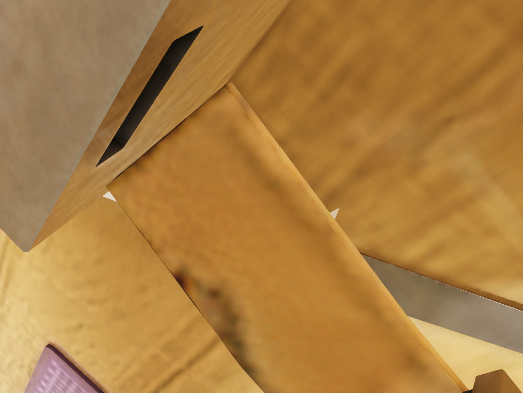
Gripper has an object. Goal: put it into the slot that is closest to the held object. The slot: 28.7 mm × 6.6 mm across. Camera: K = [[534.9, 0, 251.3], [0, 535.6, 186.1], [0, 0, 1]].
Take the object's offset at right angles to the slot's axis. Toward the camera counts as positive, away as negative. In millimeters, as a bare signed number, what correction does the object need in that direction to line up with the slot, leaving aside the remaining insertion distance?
3.8
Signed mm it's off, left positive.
0.9 mm
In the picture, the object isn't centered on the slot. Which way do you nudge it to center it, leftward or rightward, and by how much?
Rightward, 0.9 mm
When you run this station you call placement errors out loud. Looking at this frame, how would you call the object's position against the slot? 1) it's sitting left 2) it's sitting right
1
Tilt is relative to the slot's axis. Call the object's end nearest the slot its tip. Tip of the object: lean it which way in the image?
Left
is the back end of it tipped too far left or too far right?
left
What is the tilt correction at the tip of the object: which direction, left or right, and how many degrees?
Left, 5.9°
